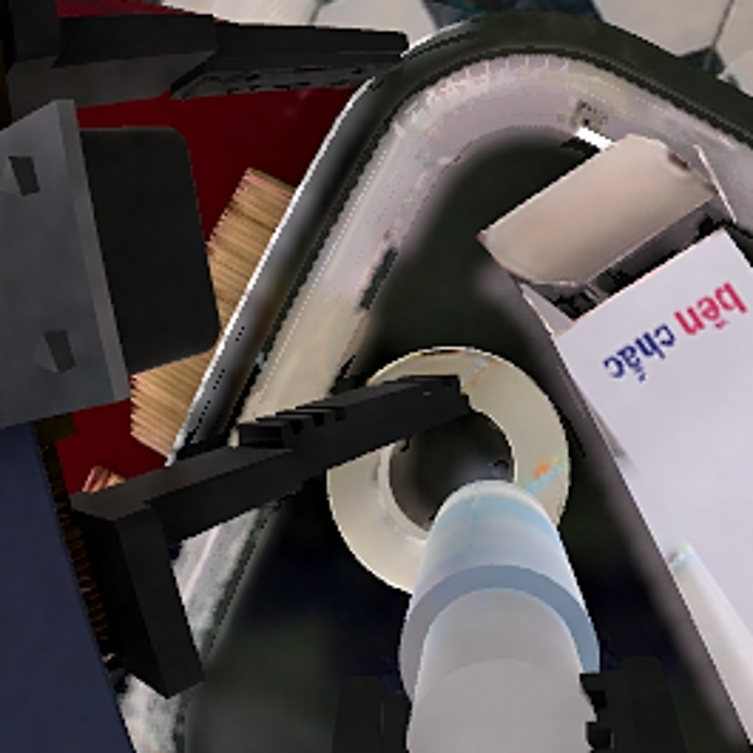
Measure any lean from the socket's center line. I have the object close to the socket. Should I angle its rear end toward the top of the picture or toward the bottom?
Top
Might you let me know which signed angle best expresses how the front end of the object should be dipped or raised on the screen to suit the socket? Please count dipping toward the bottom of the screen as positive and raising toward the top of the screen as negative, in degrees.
+5°
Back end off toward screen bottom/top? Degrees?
Toward screen bottom, 5°
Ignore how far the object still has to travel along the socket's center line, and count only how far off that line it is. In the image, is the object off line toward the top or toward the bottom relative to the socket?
Toward the bottom
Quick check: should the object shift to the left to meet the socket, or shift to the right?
It should shift to the left.
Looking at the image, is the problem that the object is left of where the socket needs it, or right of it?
It's right of it.
